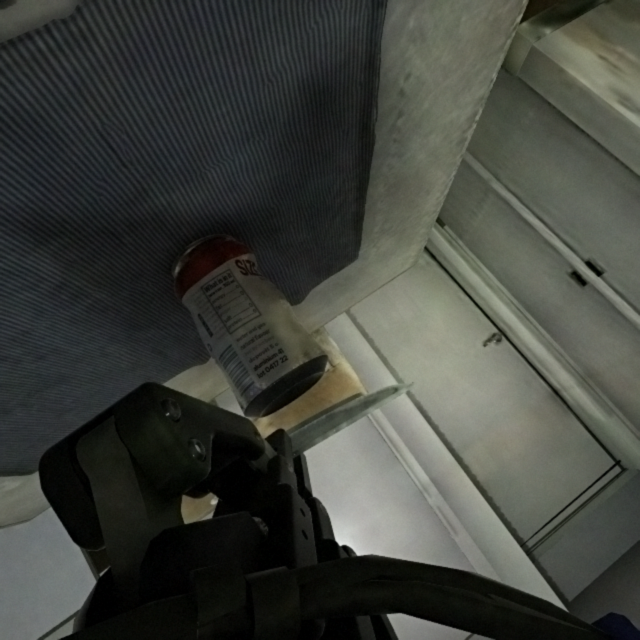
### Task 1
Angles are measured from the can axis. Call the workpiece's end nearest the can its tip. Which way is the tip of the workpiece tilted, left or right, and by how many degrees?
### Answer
Right, 6 degrees
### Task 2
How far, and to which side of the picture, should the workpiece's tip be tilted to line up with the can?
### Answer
6° to the left
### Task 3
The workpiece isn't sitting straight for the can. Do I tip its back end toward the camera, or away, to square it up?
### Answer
Toward
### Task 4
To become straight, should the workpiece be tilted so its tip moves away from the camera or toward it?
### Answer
It should be tilted so its tip moves away from the camera.
